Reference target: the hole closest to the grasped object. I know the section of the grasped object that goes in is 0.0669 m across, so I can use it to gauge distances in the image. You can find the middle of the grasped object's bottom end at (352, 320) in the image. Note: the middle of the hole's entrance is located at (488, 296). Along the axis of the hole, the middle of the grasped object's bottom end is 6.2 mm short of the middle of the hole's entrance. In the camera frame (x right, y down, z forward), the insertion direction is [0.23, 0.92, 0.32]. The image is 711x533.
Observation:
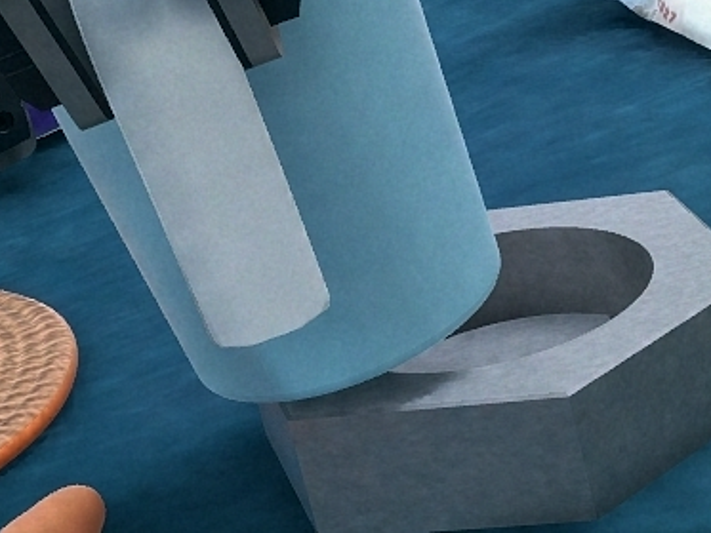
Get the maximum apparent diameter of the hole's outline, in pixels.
337 px

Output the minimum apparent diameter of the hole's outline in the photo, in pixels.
127 px

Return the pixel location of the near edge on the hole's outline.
(508, 361)

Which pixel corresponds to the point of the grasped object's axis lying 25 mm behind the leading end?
(306, 211)

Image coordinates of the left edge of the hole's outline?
(324, 337)

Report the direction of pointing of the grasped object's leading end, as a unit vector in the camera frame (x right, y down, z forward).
[0.36, 0.87, 0.34]

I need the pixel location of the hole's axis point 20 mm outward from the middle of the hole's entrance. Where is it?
(466, 206)

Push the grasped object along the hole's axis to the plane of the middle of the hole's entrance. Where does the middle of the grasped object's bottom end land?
(360, 348)

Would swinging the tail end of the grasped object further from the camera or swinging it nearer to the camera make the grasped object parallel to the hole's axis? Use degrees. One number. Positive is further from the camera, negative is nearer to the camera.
1

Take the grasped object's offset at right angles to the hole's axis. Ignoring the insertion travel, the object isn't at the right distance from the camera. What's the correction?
Move it farther from the camera.

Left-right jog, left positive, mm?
-28 mm

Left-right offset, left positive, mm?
28 mm

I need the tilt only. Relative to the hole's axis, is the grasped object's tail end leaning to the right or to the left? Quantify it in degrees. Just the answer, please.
Left, 8°

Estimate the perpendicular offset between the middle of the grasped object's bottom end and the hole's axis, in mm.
29 mm
